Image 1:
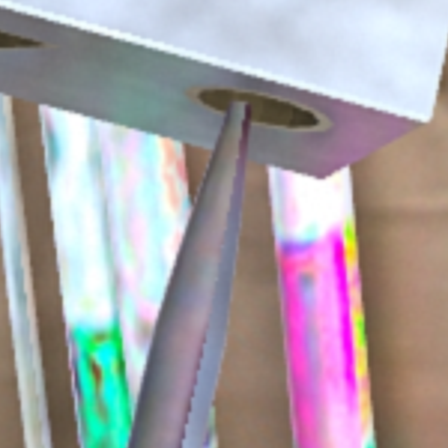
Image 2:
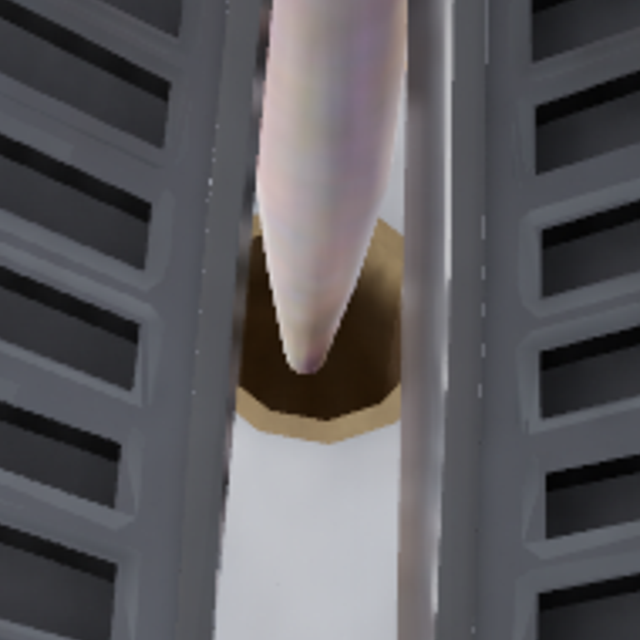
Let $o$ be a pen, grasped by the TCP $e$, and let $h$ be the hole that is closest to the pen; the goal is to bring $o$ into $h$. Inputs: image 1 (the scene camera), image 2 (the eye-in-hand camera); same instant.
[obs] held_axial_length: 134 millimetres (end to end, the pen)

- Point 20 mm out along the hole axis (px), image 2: (338, 141)
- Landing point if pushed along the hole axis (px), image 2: (305, 358)
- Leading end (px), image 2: (305, 356)
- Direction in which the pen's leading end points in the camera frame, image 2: [-0.03, 0.57, 0.82]
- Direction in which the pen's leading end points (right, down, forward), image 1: [0.22, -0.95, 0.21]
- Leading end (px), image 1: (241, 103)
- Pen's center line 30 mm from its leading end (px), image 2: (331, 82)
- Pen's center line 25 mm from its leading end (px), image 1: (183, 361)
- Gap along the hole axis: 0 mm
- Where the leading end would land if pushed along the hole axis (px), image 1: (241, 101)
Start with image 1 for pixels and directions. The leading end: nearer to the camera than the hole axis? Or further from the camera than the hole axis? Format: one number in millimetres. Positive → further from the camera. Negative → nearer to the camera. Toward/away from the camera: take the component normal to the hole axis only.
-2
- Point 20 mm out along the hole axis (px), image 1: (211, 313)
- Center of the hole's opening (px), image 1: (258, 108)
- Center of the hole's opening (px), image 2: (316, 319)
